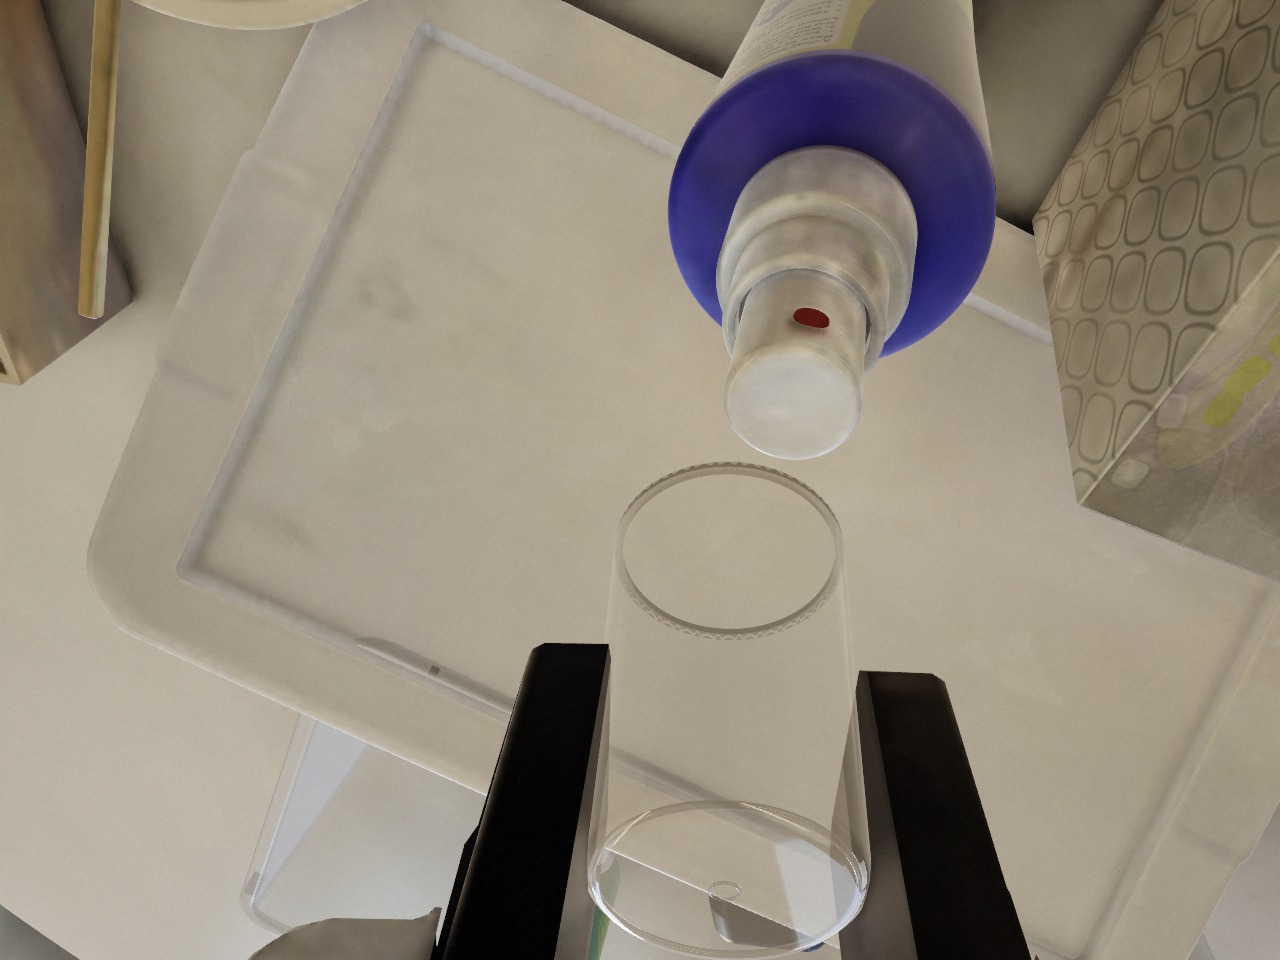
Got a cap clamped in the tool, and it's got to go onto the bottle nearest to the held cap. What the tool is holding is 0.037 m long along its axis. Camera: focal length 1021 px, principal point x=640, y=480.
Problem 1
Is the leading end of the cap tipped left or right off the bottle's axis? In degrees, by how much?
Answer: Left, 9 degrees
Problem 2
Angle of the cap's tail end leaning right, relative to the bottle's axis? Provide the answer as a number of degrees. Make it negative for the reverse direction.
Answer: 9
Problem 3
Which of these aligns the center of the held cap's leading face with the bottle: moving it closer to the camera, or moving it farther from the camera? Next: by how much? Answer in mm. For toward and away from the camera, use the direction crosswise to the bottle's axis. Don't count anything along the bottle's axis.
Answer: Closer, 4 mm
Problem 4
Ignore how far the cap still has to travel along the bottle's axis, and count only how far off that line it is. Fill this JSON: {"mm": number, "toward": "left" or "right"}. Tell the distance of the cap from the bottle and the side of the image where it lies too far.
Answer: {"mm": 3, "toward": "left"}
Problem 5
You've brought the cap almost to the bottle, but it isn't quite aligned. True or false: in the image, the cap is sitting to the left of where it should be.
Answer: True
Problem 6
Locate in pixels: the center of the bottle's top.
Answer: x=790, y=407
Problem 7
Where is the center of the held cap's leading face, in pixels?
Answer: x=728, y=553
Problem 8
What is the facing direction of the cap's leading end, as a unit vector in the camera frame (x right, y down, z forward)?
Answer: [0.08, -0.60, 0.79]
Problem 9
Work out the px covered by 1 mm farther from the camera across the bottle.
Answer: 7.3
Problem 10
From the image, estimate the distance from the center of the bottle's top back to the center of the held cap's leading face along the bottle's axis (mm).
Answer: 23 mm
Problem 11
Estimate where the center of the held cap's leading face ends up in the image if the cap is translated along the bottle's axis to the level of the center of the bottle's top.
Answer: x=758, y=427
